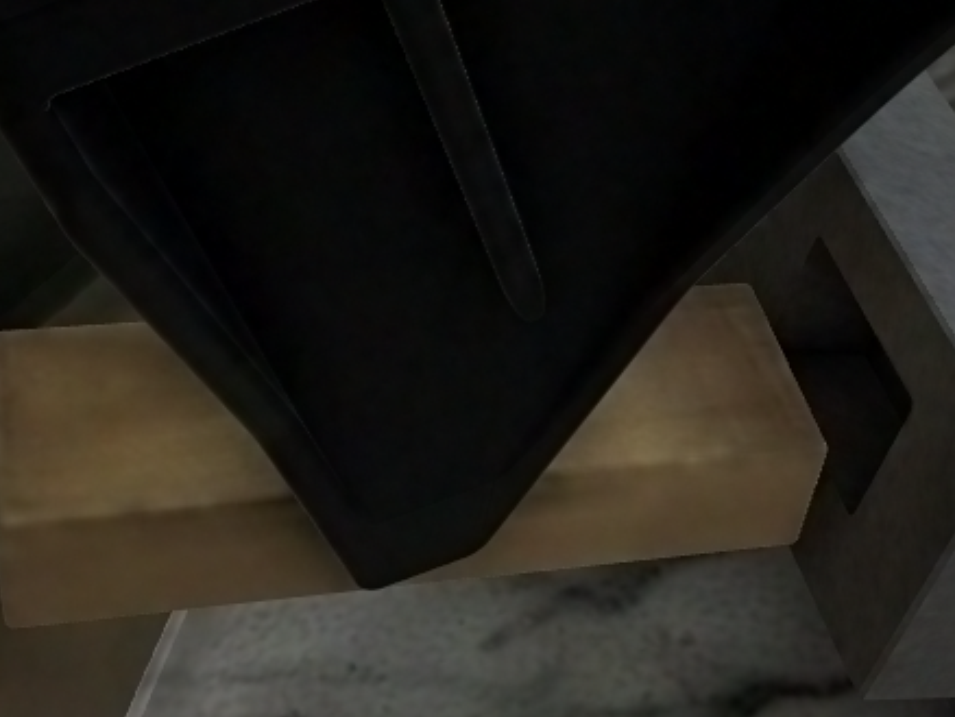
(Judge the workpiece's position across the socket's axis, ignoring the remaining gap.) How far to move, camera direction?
4.2 mm toward the camera.

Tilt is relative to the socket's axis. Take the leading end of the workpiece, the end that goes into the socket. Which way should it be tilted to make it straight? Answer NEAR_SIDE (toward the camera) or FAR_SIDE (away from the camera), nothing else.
FAR_SIDE

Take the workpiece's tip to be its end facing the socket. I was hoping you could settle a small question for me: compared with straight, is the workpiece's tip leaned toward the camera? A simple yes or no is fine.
Yes

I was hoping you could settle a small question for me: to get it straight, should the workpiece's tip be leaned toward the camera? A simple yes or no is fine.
No

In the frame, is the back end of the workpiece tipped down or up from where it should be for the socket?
down

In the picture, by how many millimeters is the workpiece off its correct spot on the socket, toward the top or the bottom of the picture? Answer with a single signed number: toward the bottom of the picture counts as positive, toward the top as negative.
+4.1 mm
